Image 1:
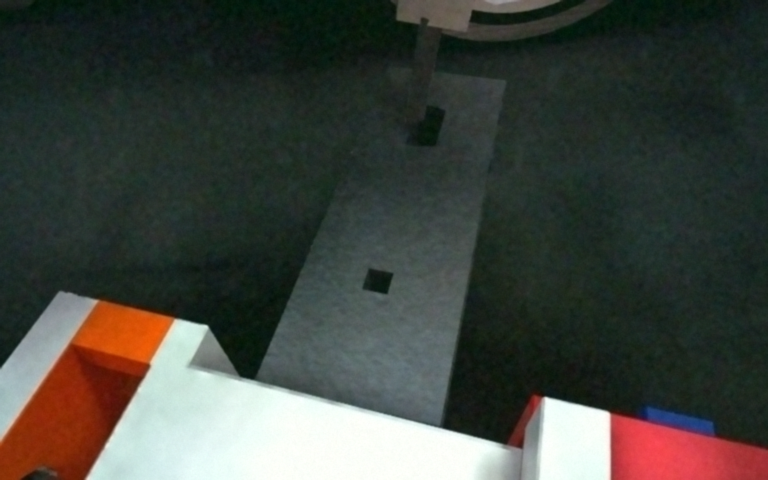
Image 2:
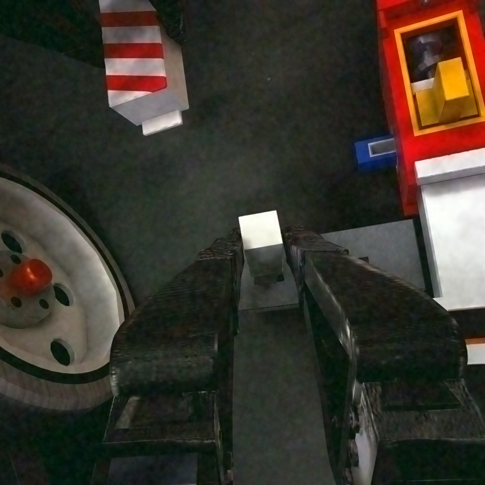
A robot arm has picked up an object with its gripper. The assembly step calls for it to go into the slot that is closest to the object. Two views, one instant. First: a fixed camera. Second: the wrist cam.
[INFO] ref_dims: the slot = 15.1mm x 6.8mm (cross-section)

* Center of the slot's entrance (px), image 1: [426, 125]
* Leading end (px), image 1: [416, 110]
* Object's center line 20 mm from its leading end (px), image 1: [427, 48]
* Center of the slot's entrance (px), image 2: [268, 276]
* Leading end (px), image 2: [266, 280]
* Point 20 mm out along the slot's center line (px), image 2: [255, 272]
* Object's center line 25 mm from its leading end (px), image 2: [264, 265]
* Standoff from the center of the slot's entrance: 4.1 mm
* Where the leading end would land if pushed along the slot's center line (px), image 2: [269, 281]
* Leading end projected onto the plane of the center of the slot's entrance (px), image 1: [415, 124]

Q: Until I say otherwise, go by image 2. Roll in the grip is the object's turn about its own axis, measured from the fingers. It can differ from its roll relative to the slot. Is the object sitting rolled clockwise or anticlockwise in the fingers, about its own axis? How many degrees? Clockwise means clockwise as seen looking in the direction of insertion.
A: 6.4° anticlockwise

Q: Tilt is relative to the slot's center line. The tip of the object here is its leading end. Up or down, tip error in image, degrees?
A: Down 13.6°

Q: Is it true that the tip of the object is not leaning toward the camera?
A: Yes

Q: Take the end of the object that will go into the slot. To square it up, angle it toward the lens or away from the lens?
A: Toward the lens

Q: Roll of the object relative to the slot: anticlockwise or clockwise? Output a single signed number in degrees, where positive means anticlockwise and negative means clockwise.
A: 4.8

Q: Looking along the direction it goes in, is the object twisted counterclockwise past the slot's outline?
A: Yes.

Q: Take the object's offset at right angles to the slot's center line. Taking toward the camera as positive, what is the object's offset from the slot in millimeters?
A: 1.2 mm

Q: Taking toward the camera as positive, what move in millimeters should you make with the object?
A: -1.2 mm

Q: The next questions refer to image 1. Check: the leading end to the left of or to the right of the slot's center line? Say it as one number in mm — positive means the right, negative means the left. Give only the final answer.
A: -2.5
